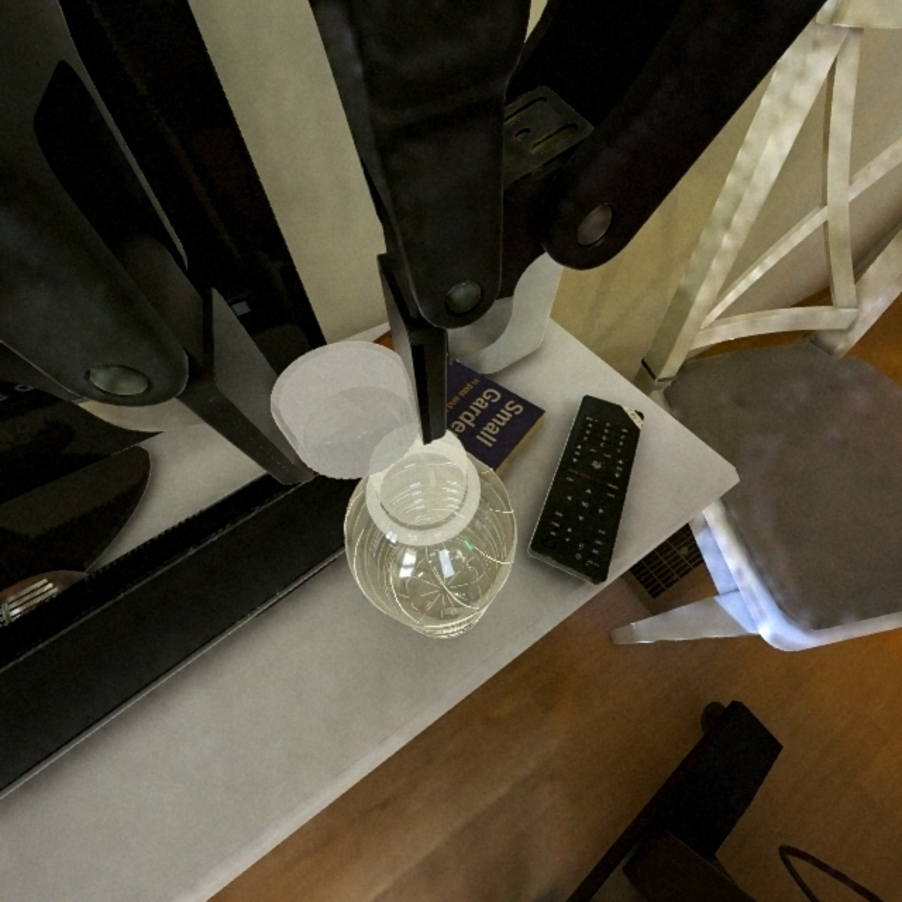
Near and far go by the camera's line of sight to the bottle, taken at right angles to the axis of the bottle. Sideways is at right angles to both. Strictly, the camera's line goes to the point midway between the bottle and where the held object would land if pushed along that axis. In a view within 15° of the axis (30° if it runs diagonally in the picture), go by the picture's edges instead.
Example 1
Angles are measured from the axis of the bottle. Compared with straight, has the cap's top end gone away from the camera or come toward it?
Away
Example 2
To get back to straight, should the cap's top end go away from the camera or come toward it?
Toward
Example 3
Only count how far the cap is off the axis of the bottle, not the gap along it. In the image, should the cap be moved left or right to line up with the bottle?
Right
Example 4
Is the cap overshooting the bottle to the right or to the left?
left
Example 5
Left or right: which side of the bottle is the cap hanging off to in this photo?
left
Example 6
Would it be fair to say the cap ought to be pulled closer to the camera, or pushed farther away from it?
pulled
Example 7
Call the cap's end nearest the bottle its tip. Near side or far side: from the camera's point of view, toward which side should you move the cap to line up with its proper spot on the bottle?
Near side
